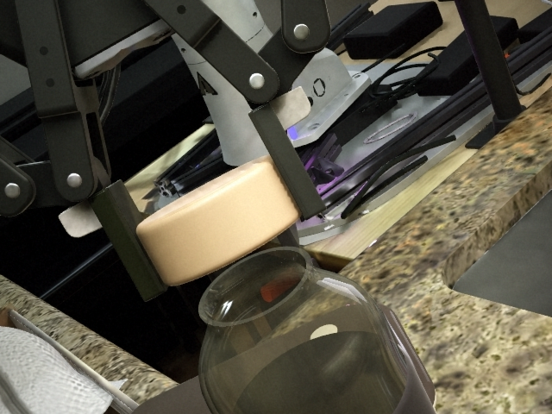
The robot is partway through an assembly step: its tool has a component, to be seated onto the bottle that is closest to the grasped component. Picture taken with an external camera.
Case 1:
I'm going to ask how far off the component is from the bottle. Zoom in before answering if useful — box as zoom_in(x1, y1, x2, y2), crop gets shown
zoom_in(90, 100, 380, 390)
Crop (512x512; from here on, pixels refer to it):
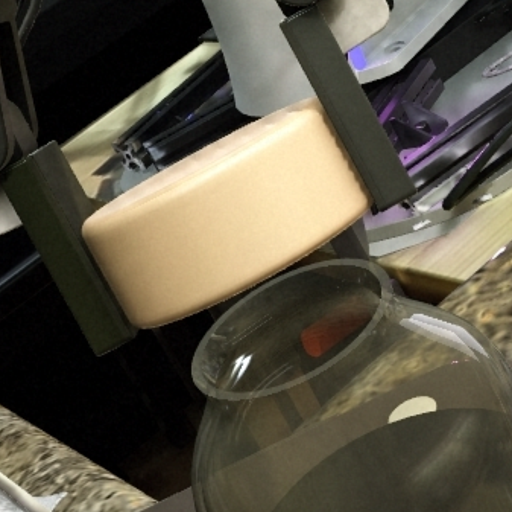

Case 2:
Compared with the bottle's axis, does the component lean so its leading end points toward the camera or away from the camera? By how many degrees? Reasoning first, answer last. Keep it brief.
If it were straight, the component would be seen about 65° from end-on
It's seen about 82° from end-on
Its rear end leans 82 - 65 = 17° away from the camera, so its leading end points toward the camera
So: Toward, 17 degrees

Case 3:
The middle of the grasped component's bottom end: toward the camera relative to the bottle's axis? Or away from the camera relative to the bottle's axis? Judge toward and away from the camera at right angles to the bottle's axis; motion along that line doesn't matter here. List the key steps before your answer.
Leading end at (257, 261), bottle at (289, 325)
Gap along the axis ≈ 15.9 mm
Pushed straight on, it lands at (295, 329)
Its miss has a component of 6.5 px toward the camera
Scale that way ≈ 2.54 px/mm
Offset = 6.5 / 2.54 = 2.6 mm
So: Toward

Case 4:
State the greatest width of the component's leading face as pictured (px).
279 px

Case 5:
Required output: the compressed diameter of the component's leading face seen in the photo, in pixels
39 px

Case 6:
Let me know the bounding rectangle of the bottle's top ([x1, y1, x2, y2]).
[191, 258, 390, 399]

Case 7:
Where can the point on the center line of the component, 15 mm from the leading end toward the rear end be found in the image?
(217, 188)

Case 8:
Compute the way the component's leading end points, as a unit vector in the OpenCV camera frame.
[0.47, 0.87, 0.12]

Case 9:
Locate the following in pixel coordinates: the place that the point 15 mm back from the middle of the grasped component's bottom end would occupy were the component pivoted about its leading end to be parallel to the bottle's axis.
(220, 193)
